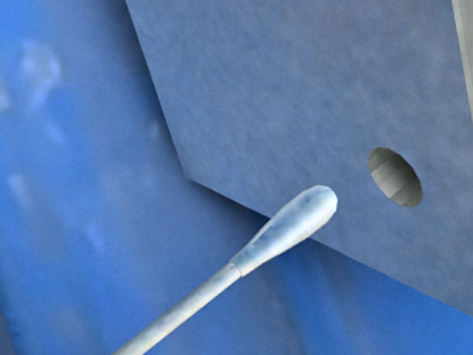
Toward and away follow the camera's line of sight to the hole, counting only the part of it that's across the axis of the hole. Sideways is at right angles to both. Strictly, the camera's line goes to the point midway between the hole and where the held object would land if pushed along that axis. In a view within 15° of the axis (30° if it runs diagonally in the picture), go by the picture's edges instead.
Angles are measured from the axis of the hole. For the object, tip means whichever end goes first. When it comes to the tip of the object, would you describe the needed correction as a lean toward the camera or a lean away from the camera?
Away
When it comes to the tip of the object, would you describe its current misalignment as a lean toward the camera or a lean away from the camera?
Toward
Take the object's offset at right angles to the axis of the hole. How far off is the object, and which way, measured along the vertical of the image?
3.2 mm toward the top
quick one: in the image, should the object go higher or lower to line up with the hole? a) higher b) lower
b
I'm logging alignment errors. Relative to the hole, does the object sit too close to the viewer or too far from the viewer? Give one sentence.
It sits too close to the viewer.
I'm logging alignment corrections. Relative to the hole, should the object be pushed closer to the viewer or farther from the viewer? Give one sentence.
It should be pushed farther from the viewer.
